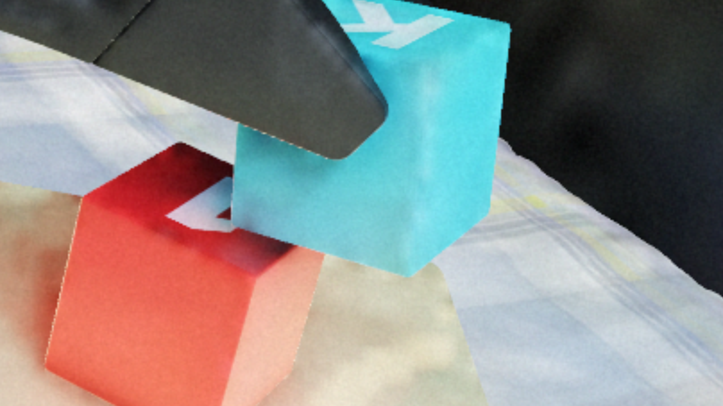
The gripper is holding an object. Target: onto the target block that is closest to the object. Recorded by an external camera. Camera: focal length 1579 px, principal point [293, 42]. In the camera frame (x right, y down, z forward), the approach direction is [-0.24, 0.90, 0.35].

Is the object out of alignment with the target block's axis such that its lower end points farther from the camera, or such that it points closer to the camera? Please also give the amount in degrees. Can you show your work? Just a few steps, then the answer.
If it were straight, the object would be seen about 64° from end-on
It's seen about 67° from end-on
Its upper end leans 67 - 64 = 3° farther from the camera, so its lower end points closer to the camera
=> 3° closer

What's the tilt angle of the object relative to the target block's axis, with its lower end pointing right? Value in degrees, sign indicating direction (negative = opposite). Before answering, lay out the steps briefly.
Lower end at [362, 221]
30 mm back along its center line: [380, 26]
If it were straight, that would be at [417, 37]
The difference has a component of 38.0 px left
At about 7.07 px/mm, that's 38.0 / 7.07 = 5.4 mm
Its upper end leans asin(5.4 / 30) = 10° that way, so its lower end points right
=> 10

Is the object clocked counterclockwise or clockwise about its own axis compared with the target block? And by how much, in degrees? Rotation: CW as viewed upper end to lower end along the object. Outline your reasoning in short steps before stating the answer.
Across its lower end, its midline runs from [277, 197] to [452, 246]
Matched to the target block, that would run from [273, 199] to [455, 244]
So it's rolled about 4° clockwise
=> 4° clockwise

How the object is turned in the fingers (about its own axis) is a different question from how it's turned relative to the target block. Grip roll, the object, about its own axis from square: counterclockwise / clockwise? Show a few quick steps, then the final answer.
Across its lower end, its midline runs from [277, 197] to [452, 246]
Square in the fingers, that would run from [270, 202] to [458, 240]
So it's rolled about 10° clockwise
=> clockwise

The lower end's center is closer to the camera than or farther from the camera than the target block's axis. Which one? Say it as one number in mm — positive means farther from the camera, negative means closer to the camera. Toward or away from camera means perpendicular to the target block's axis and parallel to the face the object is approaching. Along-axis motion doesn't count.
-0.7

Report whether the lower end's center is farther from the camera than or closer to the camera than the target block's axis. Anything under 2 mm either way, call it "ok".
ok
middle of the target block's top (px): [214, 202]
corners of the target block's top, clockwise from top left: [78, 194], [178, 137], [340, 209], [255, 278]
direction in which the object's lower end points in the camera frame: [-0.07, 0.95, 0.29]
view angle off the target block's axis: 63°
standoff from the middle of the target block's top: 4.0 mm
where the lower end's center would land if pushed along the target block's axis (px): [355, 244]
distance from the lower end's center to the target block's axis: 22.0 mm
